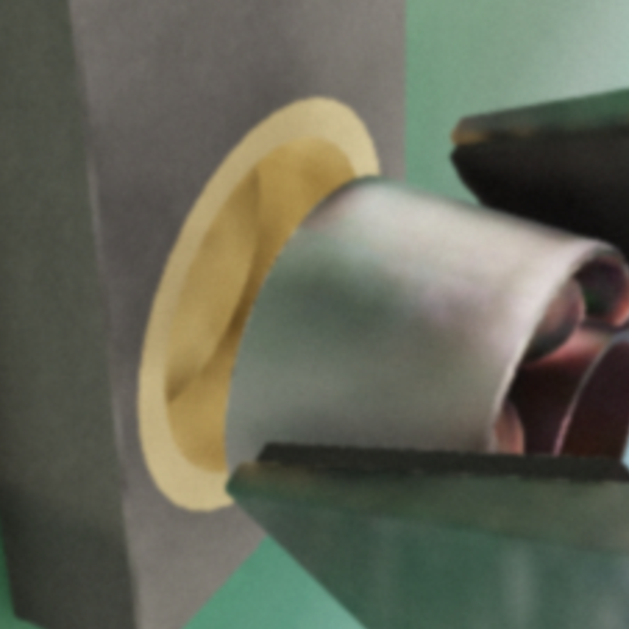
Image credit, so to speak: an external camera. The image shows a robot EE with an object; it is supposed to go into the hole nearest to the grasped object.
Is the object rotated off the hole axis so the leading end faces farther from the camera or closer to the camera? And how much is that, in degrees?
0°

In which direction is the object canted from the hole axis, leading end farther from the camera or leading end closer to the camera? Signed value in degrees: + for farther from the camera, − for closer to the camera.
0

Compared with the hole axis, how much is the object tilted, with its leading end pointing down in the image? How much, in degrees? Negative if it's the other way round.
1

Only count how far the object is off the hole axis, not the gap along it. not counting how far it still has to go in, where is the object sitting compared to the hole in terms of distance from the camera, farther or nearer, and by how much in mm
nearer, 9.6 mm

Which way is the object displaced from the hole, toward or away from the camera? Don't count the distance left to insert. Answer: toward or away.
toward
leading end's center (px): (327, 348)
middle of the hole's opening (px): (271, 305)
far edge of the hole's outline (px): (341, 331)
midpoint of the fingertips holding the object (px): (424, 369)
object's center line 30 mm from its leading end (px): (542, 422)
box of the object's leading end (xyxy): [221, 174, 416, 522]
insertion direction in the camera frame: [-0.90, -0.28, 0.35]
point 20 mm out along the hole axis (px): (402, 351)
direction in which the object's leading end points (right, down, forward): [-0.90, -0.26, 0.35]

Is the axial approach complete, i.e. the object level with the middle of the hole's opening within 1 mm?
no
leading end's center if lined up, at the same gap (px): (364, 338)
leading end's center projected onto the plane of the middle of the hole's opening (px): (230, 313)
